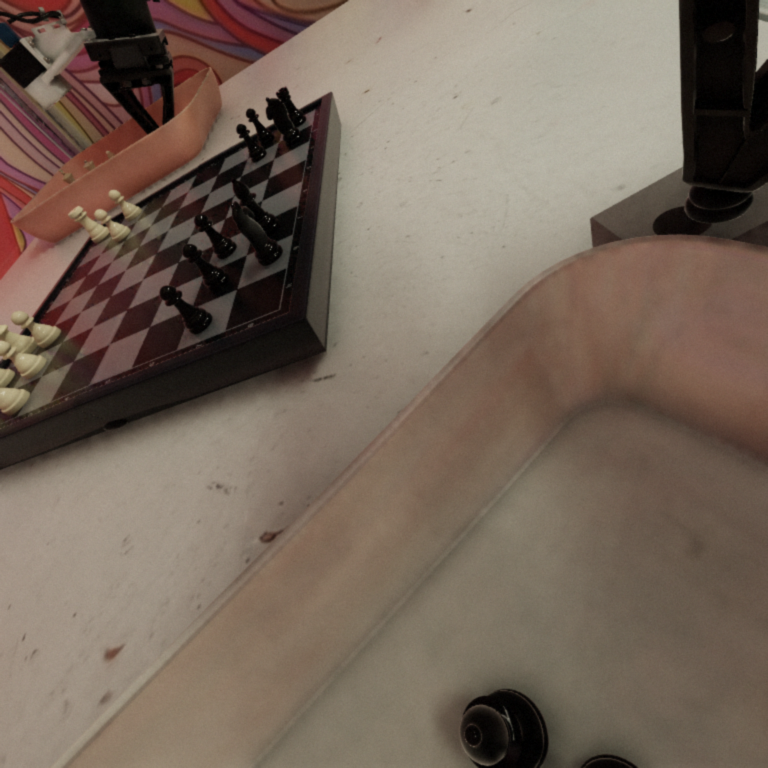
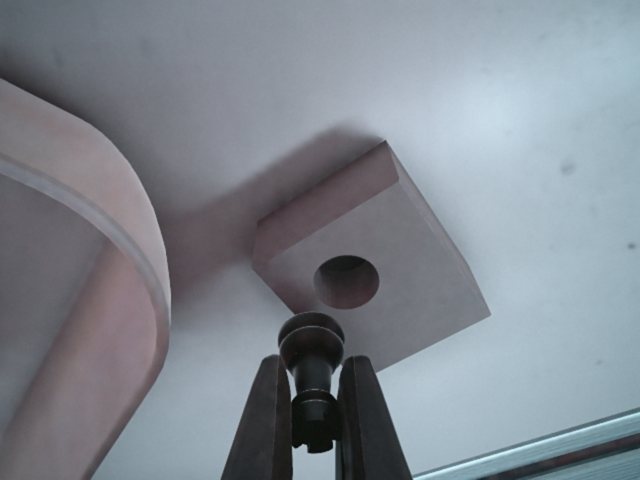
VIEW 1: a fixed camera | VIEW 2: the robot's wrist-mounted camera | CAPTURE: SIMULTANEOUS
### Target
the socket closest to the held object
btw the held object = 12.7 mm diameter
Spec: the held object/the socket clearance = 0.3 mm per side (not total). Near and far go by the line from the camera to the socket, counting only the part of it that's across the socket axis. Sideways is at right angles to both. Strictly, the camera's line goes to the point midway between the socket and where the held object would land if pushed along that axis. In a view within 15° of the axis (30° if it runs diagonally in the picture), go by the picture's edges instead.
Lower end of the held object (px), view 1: [716, 206]
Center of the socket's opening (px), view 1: [682, 222]
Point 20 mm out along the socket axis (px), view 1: [689, 151]
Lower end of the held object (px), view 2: [311, 335]
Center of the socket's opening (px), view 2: [346, 283]
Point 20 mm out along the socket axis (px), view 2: [354, 353]
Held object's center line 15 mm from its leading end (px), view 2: [313, 398]
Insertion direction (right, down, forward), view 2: [-0.03, -0.52, 0.85]
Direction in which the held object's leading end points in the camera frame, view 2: [-0.04, -0.56, 0.83]
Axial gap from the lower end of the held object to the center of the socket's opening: 9 mm
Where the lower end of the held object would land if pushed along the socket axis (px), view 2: [310, 307]
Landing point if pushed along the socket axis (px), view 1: [712, 236]
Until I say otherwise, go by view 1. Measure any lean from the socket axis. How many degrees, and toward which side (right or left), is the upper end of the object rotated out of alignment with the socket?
2° to the right
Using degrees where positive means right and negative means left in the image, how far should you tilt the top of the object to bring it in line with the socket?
-2°
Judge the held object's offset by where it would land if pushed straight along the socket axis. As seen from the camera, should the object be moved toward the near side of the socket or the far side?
far
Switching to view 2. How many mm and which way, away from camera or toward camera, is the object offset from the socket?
5 mm away from the camera.
